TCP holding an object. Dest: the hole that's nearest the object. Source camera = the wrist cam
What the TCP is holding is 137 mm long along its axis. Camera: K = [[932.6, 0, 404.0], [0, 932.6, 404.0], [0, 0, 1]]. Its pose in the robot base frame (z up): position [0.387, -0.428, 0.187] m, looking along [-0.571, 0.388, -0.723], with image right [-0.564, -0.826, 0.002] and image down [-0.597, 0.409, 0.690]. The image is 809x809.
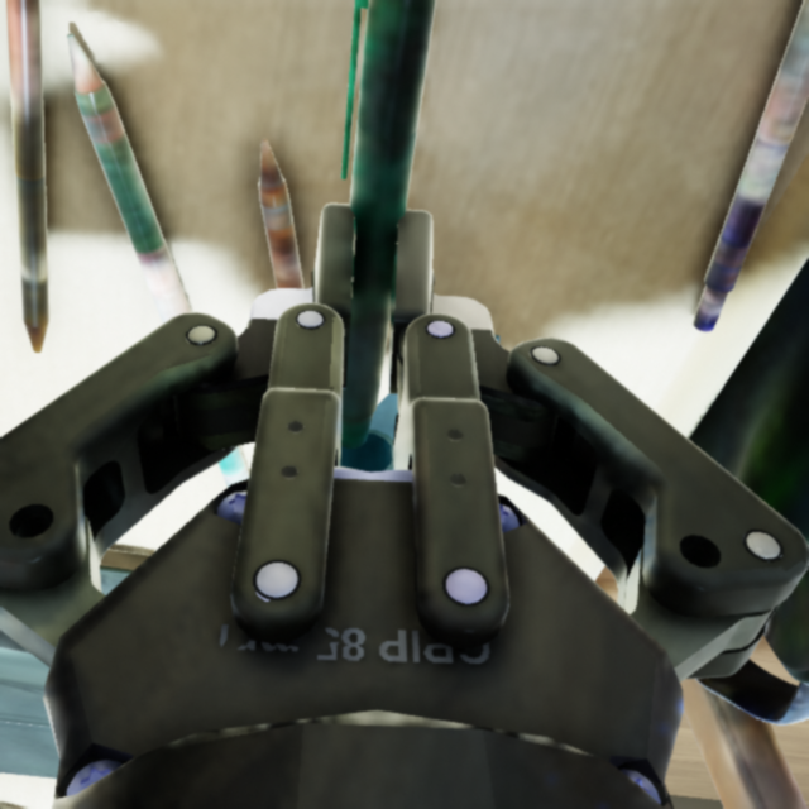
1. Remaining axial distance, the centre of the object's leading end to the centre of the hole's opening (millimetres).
3.5 mm

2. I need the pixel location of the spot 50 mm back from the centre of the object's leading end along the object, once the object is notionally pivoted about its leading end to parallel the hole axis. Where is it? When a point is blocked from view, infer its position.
(335,286)

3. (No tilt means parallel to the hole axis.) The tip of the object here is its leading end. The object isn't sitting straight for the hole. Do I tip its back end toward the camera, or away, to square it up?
Away

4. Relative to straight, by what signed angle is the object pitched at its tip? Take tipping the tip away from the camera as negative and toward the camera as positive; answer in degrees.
-6°

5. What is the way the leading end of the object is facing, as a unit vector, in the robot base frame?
[-0.75, 0.65, -0.08]

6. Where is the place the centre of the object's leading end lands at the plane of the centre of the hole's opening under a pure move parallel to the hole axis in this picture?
(351,445)

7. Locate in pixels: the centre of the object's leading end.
(350,436)

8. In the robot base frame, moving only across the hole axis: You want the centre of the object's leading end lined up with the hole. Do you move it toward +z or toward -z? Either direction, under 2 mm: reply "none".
+z

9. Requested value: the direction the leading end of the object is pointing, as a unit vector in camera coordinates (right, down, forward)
[-0.12, 0.66, 0.74]

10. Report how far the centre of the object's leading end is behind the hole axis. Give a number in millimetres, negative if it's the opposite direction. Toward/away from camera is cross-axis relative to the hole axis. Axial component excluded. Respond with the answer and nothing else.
+4.1

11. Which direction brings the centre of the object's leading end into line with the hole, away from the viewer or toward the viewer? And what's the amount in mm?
Toward, 4.1 mm

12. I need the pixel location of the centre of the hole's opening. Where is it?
(361,455)

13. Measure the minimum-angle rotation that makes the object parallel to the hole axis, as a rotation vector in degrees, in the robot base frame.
[3, 4, 9]

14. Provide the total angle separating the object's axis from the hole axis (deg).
10°
